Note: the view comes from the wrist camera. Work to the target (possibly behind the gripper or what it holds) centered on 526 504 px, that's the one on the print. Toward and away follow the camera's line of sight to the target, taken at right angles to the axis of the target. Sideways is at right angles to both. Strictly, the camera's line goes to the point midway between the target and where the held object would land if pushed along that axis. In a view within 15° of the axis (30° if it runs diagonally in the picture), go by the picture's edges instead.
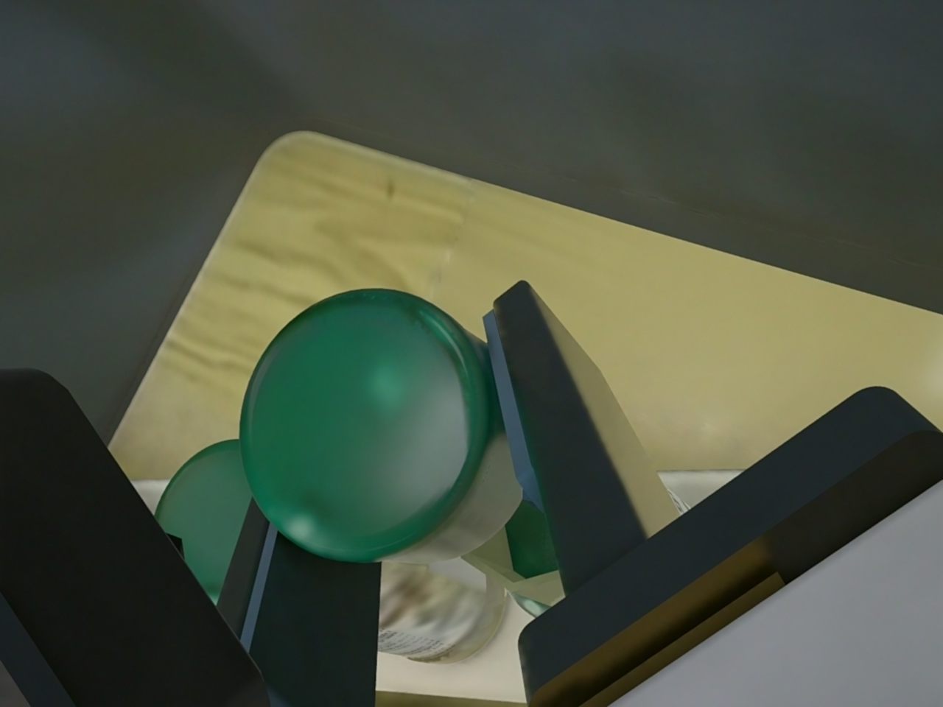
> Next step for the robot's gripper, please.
Swing the held component's tail end 4 deg toward the top of the picture and 8 deg to the far side, pivoting on its leading end. Move the held component 4.9 mm to the near side. Then slide it straight on.
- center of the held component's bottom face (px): x=425, y=443
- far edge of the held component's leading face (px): x=334, y=395
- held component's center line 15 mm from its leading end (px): x=381, y=428
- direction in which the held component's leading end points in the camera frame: [0.35, 0.21, 0.91]
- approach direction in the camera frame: [0.43, 0.33, 0.84]
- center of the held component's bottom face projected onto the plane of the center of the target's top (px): x=505, y=488
